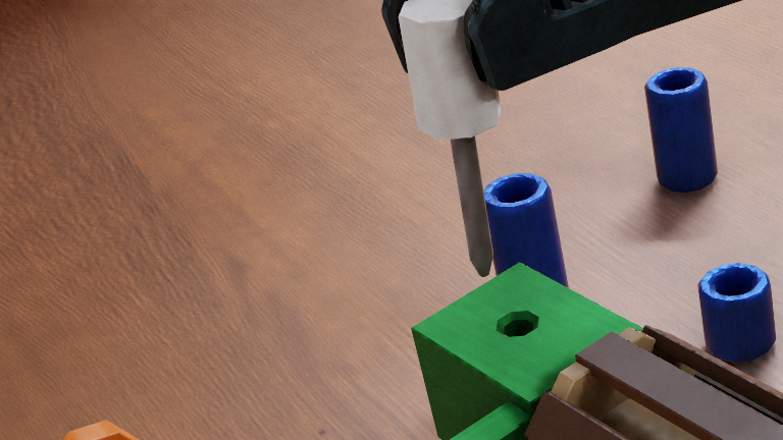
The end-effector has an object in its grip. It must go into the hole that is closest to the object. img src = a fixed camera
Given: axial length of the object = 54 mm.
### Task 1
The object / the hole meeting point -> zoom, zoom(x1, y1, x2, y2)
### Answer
zoom(400, 90, 750, 440)
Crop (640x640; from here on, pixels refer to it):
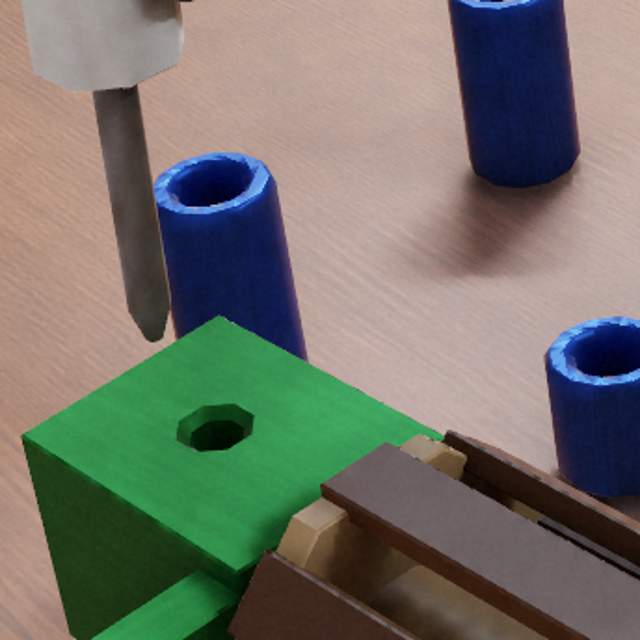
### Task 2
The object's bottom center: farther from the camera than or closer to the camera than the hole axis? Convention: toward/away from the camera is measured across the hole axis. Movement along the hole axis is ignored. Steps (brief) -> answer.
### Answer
Bottom at [155, 339], hole at [215, 427]
Gap along the axis ≈ 13.2 mm
Pushed straight in, it lands at [177, 443]
Its miss has a component of 7.4 px closer to the camera
Scale that way ≈ 5.64 px/mm
Offset = 7.4 / 5.64 = 1.3 mm
=> closer
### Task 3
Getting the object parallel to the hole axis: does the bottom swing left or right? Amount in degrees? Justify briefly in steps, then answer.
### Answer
Bottom at [155, 339]
30 mm back along its center line: [113, 76]
If it were straight, that would be at [100, 84]
The difference has a component of 13.4 px right
At about 10.43 px/mm, that's 13.4 / 10.43 = 1.3 mm
Its top leans asin(1.3 / 30) = 2° that way, so its bottom points left
=> right, 2 degrees
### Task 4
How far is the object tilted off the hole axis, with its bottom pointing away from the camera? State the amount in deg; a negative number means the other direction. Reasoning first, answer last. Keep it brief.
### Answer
If it were straight, the object would be seen about 56° from end-on
It's seen about 59° from end-on
Its top leans 59 - 56 = 3° farther from the camera, so its bottom points closer to the camera
=> -3
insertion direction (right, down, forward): [0.20, 0.83, 0.51]
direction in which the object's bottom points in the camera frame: [0.16, 0.86, 0.48]
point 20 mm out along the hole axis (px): [182, 268]
